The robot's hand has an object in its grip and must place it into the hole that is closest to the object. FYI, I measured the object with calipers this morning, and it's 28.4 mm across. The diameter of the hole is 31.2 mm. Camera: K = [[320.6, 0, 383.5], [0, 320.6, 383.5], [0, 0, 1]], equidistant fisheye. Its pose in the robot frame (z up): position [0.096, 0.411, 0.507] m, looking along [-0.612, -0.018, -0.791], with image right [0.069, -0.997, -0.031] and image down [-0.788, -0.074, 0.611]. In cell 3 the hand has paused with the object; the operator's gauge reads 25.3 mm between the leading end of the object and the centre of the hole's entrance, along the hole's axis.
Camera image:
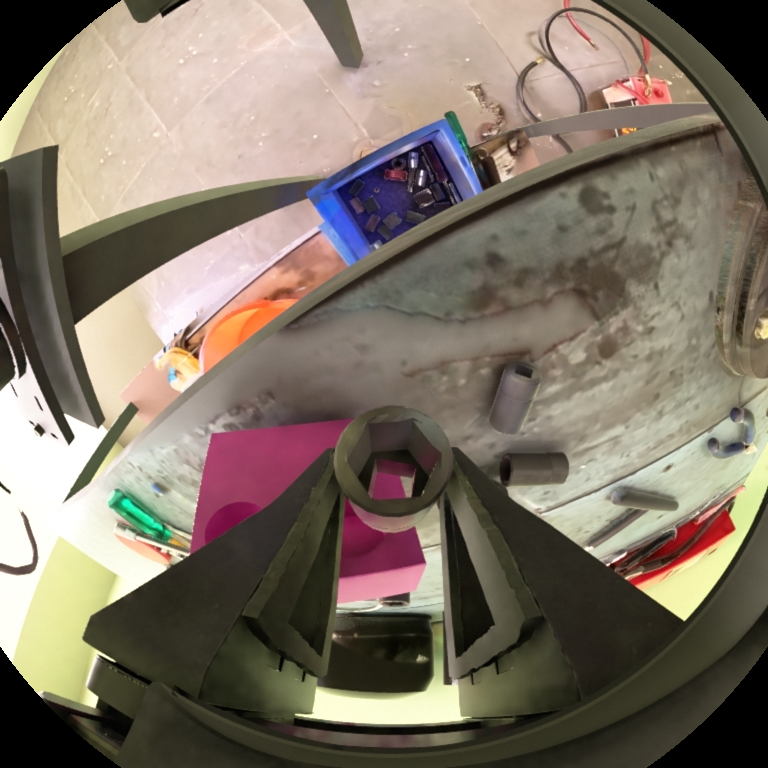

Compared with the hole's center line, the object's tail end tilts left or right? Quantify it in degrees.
left, 3 deg
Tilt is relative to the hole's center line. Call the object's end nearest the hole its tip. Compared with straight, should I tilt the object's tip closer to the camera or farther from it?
Closer to the camera.
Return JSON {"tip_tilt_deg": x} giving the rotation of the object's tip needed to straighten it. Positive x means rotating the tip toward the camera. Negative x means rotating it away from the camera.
{"tip_tilt_deg": 20}
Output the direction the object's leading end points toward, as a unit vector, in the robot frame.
[-0.94, -0.06, -0.35]
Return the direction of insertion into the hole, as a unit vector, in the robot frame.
[-1.00, -0.05, 0.00]
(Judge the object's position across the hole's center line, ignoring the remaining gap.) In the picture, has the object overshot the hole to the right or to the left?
It has overshot to the right.
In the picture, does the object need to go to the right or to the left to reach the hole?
It needs to go to the left.
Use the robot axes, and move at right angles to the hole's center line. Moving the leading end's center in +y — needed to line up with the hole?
yes
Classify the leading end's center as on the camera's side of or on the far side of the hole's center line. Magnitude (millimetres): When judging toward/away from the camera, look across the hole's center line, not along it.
camera's side, 2 mm
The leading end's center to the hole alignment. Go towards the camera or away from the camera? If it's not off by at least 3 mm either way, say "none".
none
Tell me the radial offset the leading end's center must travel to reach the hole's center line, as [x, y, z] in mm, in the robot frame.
[-0.8, 16.3, -0.3]
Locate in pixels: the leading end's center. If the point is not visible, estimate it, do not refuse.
[391, 492]
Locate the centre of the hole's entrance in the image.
[349, 522]
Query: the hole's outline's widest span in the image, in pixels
76 px
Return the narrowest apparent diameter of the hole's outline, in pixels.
66 px
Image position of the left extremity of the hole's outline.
[311, 522]
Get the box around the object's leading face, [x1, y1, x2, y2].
[350, 453, 432, 532]
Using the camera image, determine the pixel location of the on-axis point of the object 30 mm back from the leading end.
[393, 467]
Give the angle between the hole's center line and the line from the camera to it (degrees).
28 deg
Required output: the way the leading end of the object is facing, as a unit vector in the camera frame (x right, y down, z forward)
[0.01, 0.53, 0.85]
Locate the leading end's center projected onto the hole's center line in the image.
[344, 489]
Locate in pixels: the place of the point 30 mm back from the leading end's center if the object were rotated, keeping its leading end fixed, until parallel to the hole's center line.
[395, 433]
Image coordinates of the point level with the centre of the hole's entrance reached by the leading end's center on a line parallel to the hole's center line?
[389, 525]
